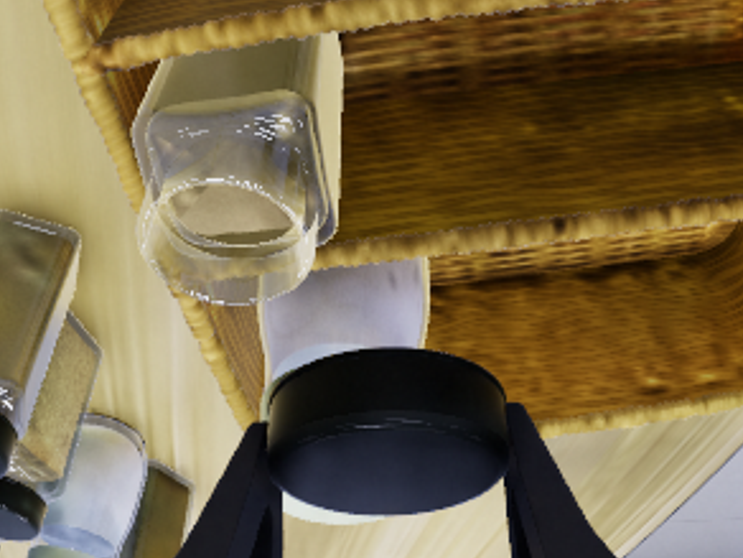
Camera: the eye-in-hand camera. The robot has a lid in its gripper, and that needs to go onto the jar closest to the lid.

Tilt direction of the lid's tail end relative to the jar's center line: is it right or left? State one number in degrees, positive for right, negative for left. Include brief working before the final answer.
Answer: Leading end at [387, 410]
10 mm back along its center line: [388, 460]
If it were straight, that would be at [388, 457]
The difference has a component of 0.6 px right
At about 5.67 px/mm, that's 0.6 / 5.67 = 0.1 mm
Its tail end leans asin(0.1 / 10) = 1° that way, so its leading end points left
Answer: 1
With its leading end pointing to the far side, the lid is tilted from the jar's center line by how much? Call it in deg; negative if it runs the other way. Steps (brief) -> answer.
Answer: If it were straight, the lid would be seen about 56° from end-on
It's seen about 62° from end-on
Its tail end leans 62 - 56 = 6° to the far side, so its leading end points to the near side
Answer: -6
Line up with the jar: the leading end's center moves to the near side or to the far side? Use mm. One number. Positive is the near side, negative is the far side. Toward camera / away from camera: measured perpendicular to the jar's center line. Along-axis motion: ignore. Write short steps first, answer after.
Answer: Leading end at [387, 410], jar at [223, 247]
Gap along the axis ≈ 32.3 mm
Pushed straight on, it lands at [383, 283]
Its miss has a component of 24.1 px to the far side
Scale that way ≈ 3.42 px/mm
Offset = 24.1 / 3.42 = 7.0 mm
Answer: 7.0
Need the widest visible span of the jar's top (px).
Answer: 182 px
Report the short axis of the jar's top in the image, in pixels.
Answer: 131 px
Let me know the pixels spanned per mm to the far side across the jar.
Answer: 3.5
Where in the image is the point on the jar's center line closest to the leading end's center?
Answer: [199, 373]
